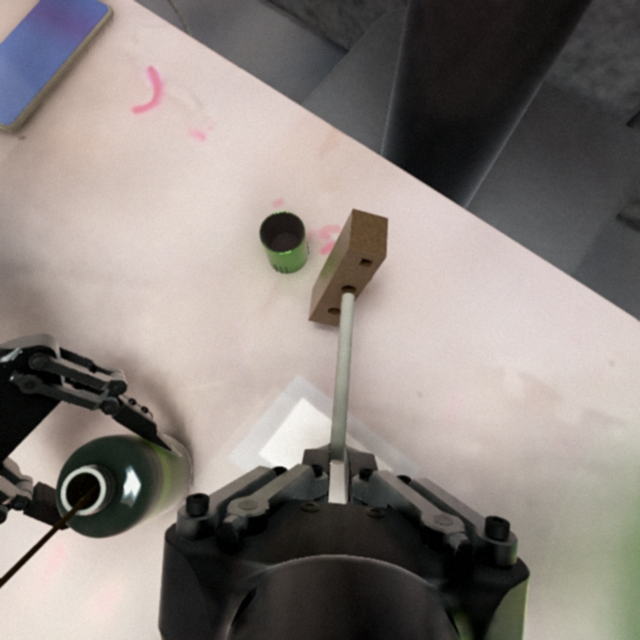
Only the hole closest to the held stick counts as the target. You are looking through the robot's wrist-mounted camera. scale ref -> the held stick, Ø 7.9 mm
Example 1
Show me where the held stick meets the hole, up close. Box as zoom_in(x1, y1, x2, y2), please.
zoom_in(310, 270, 410, 370)
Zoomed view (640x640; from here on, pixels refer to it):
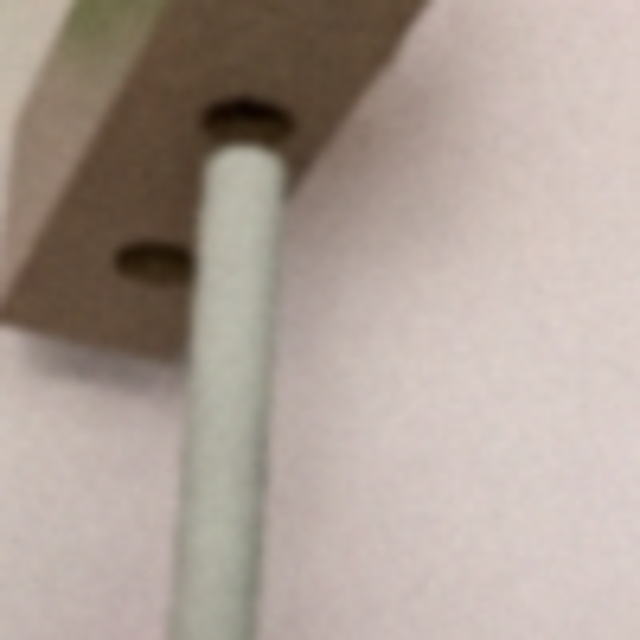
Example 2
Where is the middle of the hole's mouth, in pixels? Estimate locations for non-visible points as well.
(248, 124)
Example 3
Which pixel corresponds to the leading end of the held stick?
(245, 168)
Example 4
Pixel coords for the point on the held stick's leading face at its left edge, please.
(205, 165)
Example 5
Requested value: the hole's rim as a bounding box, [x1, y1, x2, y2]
[199, 98, 296, 150]
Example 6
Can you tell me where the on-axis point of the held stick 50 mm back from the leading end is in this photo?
(212, 619)
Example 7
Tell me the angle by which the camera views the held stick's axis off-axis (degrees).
54°
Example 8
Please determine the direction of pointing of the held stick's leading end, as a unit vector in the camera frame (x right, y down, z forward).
[0.09, -0.83, 0.54]
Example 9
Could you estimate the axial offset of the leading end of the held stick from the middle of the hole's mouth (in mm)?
6.9 mm
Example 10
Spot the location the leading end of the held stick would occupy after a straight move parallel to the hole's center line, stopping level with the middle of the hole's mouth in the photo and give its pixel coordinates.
(251, 109)
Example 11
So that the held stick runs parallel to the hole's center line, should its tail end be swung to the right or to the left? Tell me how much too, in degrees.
left, 1°
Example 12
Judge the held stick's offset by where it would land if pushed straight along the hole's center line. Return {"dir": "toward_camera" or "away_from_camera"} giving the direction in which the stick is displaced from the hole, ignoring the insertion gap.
{"dir": "toward_camera"}
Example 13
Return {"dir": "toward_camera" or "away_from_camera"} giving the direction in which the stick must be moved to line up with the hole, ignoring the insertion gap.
{"dir": "away_from_camera"}
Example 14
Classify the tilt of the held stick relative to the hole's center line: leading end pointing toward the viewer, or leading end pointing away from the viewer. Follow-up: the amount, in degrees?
away, 5°
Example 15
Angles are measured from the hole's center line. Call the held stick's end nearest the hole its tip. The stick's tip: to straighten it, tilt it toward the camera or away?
Toward, by 5°.
